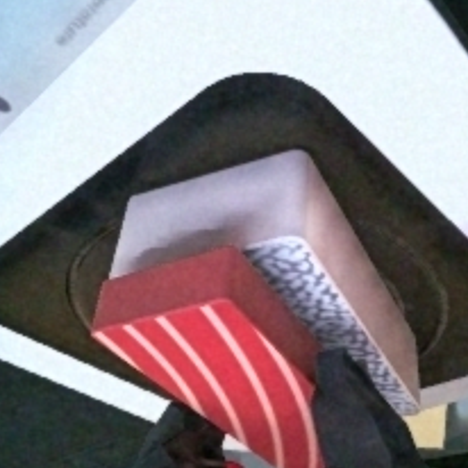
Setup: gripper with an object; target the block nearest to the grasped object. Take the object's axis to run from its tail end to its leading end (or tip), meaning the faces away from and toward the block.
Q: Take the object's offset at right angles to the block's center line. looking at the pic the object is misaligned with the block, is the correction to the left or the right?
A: to the right

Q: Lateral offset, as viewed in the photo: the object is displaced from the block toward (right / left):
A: Left

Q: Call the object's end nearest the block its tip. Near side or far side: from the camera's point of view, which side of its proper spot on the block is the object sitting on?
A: Near side

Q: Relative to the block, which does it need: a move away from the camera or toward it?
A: away

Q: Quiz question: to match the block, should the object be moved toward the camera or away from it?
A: Away from it
